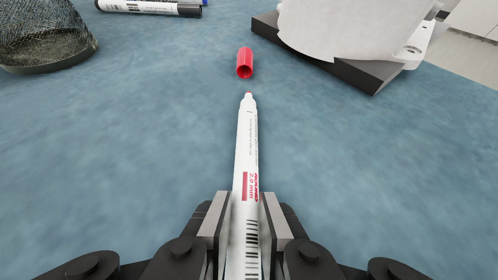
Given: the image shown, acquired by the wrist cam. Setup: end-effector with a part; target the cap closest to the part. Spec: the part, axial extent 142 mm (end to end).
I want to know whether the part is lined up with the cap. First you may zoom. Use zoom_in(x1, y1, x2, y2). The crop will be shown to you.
zoom_in(200, 40, 300, 140)
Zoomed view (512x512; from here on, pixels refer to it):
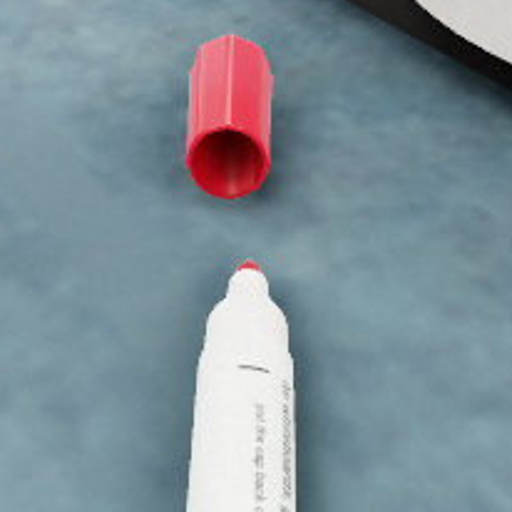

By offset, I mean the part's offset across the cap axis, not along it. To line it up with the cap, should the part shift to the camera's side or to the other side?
the camera's side

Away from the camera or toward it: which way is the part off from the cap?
away

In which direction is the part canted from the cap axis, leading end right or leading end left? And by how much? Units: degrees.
1° right

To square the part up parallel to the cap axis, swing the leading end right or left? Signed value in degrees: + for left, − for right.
+1

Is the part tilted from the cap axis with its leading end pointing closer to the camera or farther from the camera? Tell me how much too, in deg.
2° farther

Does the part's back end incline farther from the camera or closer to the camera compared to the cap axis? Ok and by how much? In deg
2° closer

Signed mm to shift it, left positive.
4.2 mm

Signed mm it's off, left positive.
-4.2 mm
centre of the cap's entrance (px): (227, 163)
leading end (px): (248, 263)
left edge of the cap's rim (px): (191, 162)
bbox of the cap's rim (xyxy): [191, 129, 263, 195]
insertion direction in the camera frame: [0.01, -0.81, 0.59]
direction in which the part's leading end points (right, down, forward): [0.02, -0.79, 0.62]
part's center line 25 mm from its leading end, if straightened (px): (247, 366)
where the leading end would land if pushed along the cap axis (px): (249, 180)
